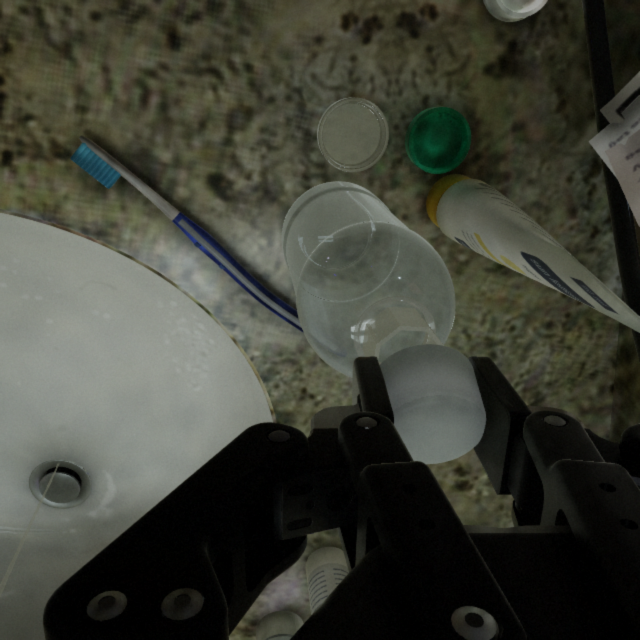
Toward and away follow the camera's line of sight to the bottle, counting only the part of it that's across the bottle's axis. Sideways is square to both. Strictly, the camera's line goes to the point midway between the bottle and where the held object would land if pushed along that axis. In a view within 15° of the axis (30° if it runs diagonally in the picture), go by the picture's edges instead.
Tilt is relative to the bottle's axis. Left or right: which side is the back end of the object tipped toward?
Left

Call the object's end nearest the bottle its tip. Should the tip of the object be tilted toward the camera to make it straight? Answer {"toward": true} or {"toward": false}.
{"toward": false}

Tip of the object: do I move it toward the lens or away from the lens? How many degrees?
Away from the lens, 12.9°

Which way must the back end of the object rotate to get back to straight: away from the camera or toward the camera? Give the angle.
Toward the camera, 12.9°
